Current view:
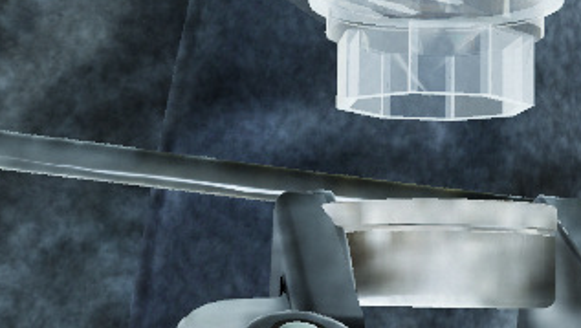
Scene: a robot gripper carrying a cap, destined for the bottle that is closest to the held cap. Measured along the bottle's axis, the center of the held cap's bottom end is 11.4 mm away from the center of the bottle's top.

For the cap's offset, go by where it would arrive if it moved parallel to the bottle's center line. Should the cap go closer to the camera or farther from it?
Closer

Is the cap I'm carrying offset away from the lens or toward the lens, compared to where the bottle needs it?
It's offset away from the lens.

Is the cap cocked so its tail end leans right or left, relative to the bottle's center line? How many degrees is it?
1° right
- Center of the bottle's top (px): (432, 106)
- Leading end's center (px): (435, 207)
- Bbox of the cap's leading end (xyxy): [317, 198, 556, 214]
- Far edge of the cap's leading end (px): (434, 214)
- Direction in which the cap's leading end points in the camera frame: [0.02, -0.99, 0.15]
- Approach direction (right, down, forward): [0.04, -0.99, 0.15]
